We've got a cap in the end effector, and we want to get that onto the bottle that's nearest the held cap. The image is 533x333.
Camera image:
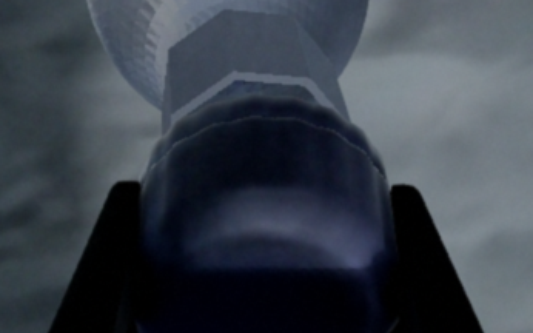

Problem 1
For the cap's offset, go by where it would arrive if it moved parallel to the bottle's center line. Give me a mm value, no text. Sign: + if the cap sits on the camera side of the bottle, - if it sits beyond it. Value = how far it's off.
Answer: 3
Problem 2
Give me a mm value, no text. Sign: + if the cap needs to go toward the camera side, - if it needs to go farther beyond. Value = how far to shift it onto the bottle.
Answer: -3
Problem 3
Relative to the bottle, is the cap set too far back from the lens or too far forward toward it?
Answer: Too far forward toward the lens, 3 mm.
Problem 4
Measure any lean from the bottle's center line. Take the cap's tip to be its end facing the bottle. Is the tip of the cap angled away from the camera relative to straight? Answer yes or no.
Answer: no
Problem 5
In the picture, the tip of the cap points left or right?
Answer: right
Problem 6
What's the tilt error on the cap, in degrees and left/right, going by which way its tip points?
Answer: 5° right
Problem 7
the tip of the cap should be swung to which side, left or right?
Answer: left
